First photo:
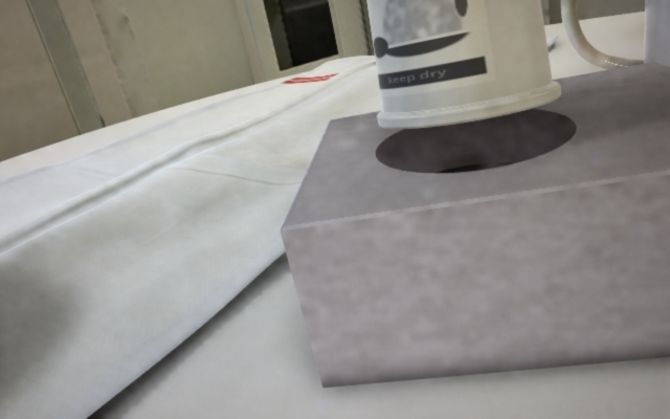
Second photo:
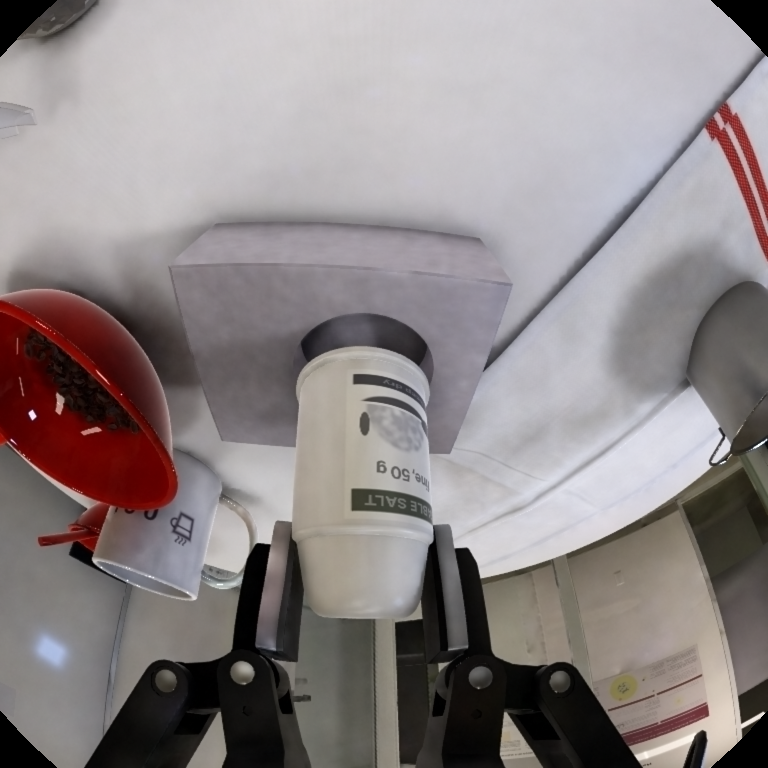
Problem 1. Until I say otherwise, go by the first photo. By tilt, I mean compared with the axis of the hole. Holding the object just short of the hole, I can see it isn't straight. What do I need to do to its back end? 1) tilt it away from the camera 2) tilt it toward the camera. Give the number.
2
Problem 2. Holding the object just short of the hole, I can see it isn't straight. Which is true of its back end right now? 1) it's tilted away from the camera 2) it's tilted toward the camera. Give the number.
1
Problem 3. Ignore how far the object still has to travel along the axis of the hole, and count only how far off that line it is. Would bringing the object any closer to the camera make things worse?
No
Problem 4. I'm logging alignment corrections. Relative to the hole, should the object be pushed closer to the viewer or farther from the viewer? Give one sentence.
It should be pushed closer to the viewer.
